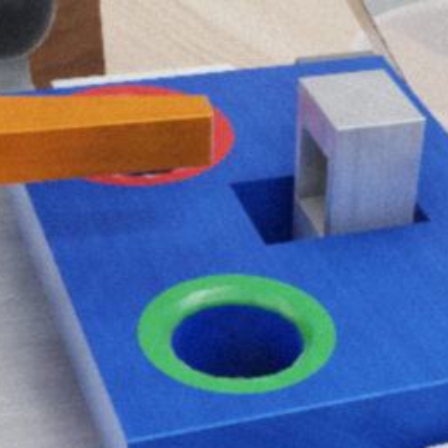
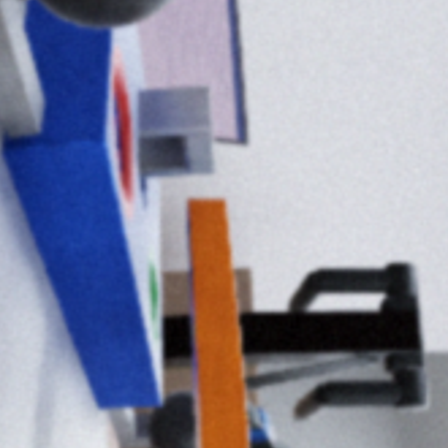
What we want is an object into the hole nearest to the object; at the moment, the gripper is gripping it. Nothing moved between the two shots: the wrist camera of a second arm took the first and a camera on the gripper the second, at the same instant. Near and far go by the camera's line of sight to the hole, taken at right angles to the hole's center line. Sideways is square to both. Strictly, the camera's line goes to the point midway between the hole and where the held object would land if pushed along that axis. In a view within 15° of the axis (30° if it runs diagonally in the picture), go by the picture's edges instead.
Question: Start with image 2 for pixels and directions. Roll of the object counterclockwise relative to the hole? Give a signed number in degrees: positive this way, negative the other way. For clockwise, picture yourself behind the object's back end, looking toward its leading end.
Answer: -6

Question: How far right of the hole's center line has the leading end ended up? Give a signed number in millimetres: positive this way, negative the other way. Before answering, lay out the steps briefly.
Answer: Leading end at [206, 205], hole at [159, 153]
Gap along the axis ≈ 16.4 mm
Pushed straight in, it lands at [203, 151]
Its miss has a component of 44.5 px right
Scale that way ≈ 4.52 px/mm
Offset = 44.5 / 4.52 = 9.8 mm
Answer: 9.8

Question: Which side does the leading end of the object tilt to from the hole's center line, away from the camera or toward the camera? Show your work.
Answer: If it were straight, the object would be seen about 49° from end-on
It's seen about 47° from end-on
Its back end leans 49 - 47 = 2° toward the camera, so its leading end points away from the camera
Answer: Away
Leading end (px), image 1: [210, 130]
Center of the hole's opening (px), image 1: [314, 181]
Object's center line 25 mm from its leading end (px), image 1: [32, 145]
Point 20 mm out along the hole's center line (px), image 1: [187, 197]
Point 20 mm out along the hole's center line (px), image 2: [159, 220]
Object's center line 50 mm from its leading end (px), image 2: [218, 411]
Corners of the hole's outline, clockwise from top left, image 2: [131, 140], [183, 136], [186, 166], [136, 170]
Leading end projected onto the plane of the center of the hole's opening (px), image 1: [318, 118]
